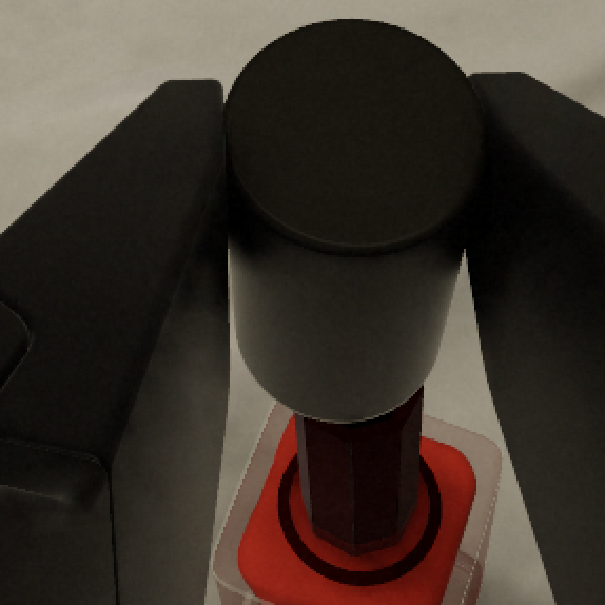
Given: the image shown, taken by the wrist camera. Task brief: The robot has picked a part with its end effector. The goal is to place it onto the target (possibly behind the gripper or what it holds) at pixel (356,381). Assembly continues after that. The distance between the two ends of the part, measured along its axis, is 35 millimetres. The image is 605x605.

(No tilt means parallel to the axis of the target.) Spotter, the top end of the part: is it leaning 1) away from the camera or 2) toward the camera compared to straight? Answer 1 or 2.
2
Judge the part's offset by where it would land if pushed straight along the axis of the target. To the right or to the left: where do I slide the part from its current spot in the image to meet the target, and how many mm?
To the right, 1 mm
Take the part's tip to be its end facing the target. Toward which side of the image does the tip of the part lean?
Left
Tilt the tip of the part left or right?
Right
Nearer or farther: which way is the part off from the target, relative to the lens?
Nearer
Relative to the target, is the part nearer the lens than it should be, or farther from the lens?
Nearer
